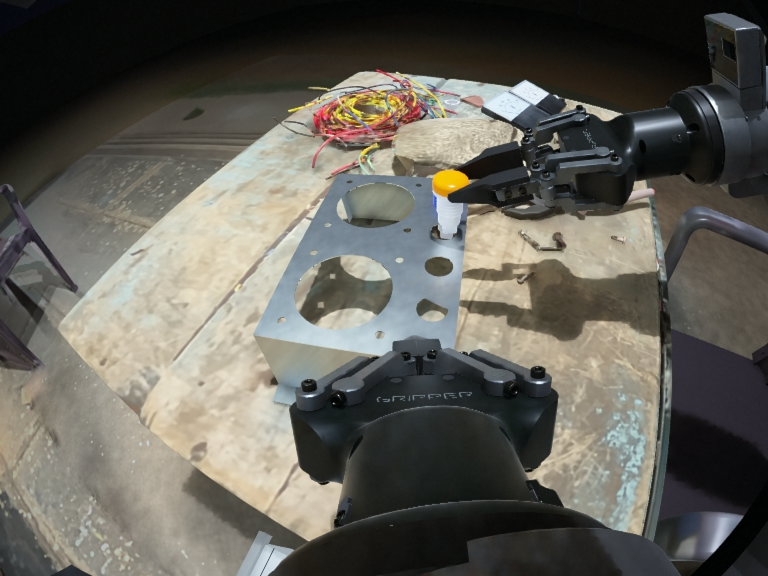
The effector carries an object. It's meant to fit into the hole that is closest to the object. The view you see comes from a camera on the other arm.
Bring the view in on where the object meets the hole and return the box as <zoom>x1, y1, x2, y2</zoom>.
<zoom>410, 160, 510, 260</zoom>
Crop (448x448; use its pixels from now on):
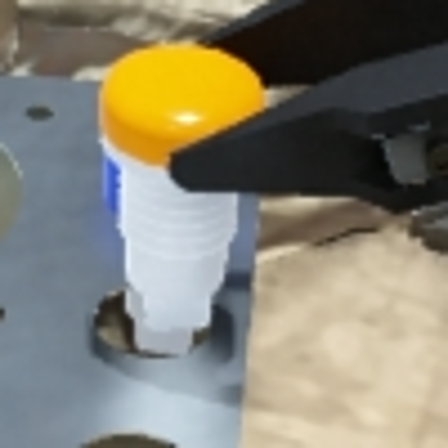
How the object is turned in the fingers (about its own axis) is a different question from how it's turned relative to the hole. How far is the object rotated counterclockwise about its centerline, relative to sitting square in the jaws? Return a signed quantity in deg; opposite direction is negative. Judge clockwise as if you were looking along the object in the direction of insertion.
8
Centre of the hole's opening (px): [153, 319]
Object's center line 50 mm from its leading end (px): [183, 76]
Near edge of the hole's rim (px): [151, 358]
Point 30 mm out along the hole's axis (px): [158, 185]
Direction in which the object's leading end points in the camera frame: [0.08, 0.65, 0.75]
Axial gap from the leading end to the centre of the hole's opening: 2.9 mm
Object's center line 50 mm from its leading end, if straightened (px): [183, 73]
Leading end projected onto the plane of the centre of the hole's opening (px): [172, 321]
